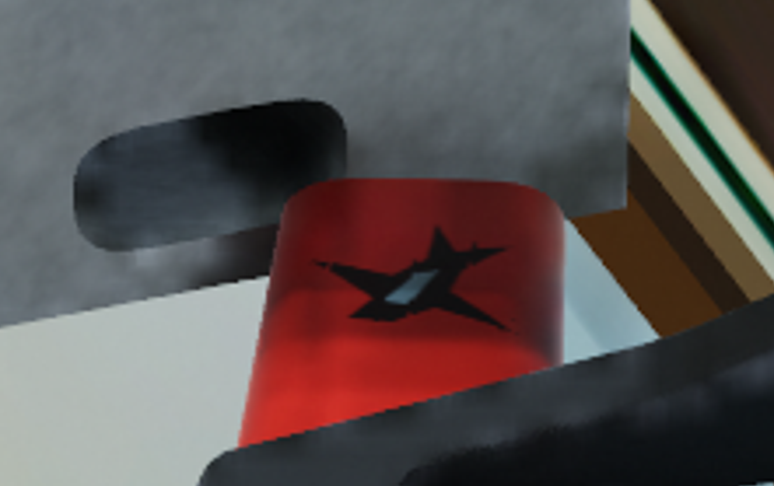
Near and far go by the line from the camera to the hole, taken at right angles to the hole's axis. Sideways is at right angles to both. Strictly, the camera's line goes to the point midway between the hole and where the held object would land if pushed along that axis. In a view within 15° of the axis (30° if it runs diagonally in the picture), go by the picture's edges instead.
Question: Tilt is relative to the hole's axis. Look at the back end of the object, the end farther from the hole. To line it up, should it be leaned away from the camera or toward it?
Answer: Away

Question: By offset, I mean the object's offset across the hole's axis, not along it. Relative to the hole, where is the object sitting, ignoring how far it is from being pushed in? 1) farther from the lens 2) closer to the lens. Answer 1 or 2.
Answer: 1

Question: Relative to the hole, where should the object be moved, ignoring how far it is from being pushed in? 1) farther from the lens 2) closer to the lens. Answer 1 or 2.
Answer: 2

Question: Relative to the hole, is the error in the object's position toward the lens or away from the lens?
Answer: Away from the lens

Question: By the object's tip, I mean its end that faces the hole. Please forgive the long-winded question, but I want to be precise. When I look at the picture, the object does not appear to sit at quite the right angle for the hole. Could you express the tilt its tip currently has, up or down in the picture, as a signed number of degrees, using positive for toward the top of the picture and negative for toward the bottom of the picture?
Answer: +21°

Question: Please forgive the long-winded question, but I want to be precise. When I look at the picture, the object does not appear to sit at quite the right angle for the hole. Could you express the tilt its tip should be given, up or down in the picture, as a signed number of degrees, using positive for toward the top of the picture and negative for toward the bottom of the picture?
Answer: -21°
